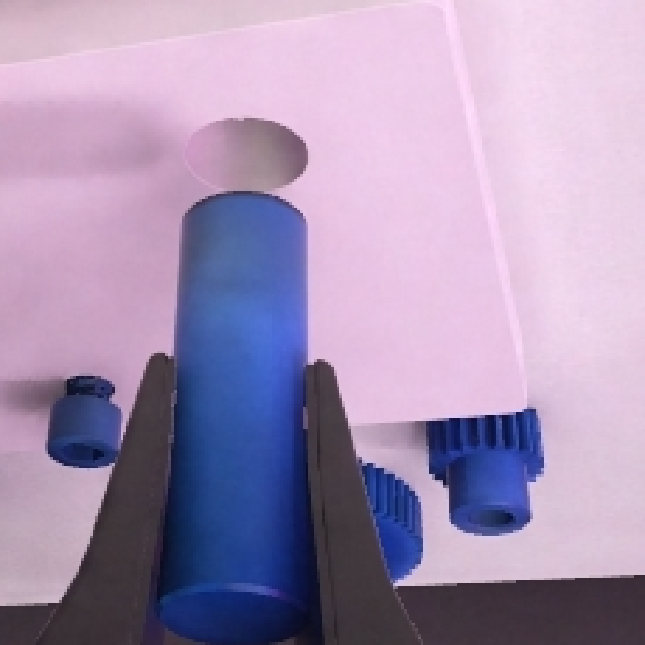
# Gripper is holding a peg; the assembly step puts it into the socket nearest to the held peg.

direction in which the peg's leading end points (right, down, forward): [0.05, -0.76, 0.65]
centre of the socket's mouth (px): [246, 157]
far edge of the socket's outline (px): [244, 193]
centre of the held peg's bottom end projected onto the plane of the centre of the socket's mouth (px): [248, 124]

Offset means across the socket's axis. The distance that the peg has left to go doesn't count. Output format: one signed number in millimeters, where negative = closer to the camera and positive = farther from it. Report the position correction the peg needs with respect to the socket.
7.1

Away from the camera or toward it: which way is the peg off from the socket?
toward
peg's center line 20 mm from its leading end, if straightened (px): [238, 367]
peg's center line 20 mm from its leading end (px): [240, 364]
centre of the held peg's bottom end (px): [244, 226]

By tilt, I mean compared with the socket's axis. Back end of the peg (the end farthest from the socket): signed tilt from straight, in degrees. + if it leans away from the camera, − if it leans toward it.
-2.0°
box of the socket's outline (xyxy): [185, 119, 307, 193]
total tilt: 2.1°
